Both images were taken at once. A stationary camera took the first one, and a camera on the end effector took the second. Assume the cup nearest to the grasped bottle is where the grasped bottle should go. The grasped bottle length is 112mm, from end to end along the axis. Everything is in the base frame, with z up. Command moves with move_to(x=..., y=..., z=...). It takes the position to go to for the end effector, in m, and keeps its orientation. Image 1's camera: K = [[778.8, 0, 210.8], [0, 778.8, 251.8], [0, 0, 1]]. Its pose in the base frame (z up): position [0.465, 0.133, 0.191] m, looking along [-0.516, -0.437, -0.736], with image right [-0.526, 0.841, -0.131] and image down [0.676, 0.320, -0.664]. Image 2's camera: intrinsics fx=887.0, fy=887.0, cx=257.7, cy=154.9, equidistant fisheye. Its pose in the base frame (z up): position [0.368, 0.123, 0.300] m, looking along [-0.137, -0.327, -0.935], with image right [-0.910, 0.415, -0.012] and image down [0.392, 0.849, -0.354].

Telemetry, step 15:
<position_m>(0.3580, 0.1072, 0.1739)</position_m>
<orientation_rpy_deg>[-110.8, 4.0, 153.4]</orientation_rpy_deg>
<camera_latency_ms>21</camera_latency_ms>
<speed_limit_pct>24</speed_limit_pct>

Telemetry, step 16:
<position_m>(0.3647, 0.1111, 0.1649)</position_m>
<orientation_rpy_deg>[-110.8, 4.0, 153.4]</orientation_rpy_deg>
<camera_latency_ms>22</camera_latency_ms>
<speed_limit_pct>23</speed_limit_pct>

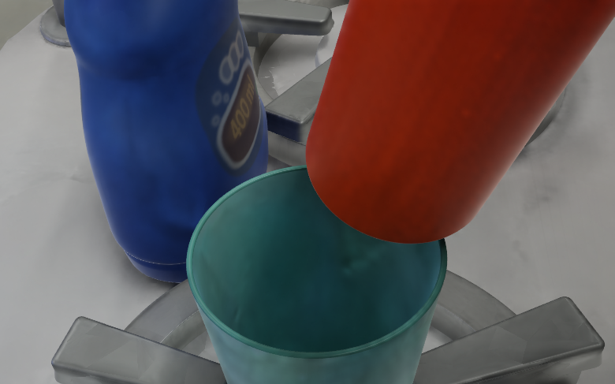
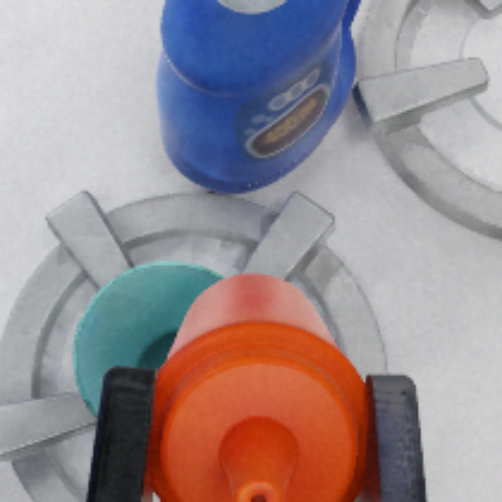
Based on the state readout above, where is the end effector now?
(0.3647, 0.1111, 0.1649)
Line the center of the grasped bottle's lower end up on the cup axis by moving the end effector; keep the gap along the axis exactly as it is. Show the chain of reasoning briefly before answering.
Now at (0.3647, 0.1111, 0.1649)
Move by (0.0198, -0.0076, 0.0000)
x: 0.3647 + 0.0198 = 0.3845
y: 0.1111 - 0.0076 = 0.1035
z: 0.1649 + 0.0000 = 0.1649
Final answer: move_to(x=0.3845, y=0.1035, z=0.1649)
